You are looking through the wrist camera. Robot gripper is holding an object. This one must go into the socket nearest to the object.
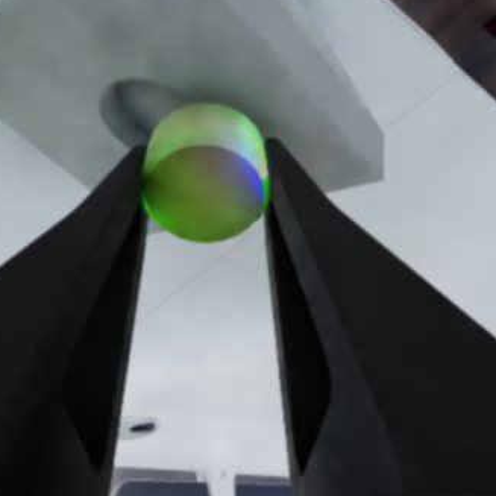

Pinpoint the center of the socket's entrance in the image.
(154, 123)
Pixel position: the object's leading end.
(206, 155)
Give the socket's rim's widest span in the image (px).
121
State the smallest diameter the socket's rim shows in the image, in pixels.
74
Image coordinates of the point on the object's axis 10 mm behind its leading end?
(205, 178)
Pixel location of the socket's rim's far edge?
(143, 155)
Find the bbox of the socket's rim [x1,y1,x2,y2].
[98, 77, 212, 163]
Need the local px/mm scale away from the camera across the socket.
2.1
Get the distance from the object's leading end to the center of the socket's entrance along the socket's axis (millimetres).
9.5
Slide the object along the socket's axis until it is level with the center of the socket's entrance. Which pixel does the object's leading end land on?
(215, 129)
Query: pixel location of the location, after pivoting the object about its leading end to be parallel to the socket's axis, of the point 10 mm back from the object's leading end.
(194, 187)
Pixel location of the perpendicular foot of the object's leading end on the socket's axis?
(142, 148)
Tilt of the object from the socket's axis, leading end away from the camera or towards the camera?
away
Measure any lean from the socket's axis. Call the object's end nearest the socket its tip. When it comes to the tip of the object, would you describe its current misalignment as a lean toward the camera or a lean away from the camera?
Away
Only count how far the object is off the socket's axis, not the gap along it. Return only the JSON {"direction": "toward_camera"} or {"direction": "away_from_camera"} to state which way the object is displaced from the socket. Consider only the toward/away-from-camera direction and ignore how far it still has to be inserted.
{"direction": "toward_camera"}
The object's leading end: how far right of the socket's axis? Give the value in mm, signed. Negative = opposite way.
16.4
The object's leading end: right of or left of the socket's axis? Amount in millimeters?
16.4 mm right
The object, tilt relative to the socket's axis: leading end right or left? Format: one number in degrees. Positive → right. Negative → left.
-7
